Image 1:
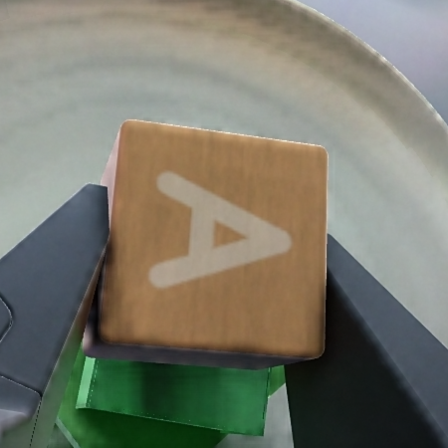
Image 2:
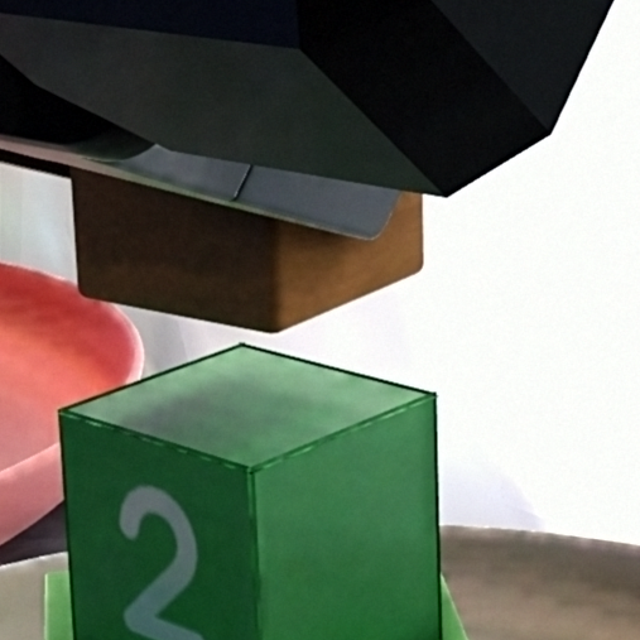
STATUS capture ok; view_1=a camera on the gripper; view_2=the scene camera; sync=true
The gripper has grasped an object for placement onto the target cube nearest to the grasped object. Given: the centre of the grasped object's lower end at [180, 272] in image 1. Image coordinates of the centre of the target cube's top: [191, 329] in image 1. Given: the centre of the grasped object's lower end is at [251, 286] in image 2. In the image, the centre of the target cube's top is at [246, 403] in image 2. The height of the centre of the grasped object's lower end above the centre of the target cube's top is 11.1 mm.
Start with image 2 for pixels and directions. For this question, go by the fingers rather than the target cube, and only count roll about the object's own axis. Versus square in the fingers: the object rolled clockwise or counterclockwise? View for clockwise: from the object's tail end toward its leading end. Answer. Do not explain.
Counterclockwise
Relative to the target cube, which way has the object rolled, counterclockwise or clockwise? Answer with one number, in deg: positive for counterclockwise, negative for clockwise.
5.7
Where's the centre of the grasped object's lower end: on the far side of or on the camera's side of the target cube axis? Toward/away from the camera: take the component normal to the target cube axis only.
Far side
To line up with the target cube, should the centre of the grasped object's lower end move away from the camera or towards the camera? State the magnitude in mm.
Towards, 8.9 mm
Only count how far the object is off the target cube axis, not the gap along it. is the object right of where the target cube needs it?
yes
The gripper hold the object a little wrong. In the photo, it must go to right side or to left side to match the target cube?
Left side
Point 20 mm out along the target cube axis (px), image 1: [218, 316]
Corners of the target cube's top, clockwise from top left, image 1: [121, 225], [287, 260], [264, 437], [84, 407]
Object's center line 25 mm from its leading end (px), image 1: [216, 241]
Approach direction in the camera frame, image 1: [-0.25, 0.29, 0.93]
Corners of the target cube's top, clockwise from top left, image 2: [52, 412], [242, 344], [442, 394], [250, 472]
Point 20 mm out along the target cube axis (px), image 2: [238, 232]
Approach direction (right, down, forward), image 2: [0.07, 0.95, 0.31]
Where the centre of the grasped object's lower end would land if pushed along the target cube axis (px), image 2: [255, 378]
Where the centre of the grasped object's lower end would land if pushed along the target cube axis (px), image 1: [168, 283]
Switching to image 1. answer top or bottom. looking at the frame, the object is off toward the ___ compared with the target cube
top
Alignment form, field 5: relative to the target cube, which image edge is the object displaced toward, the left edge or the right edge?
Left edge
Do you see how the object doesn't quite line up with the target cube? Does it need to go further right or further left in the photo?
It needs to go further right.
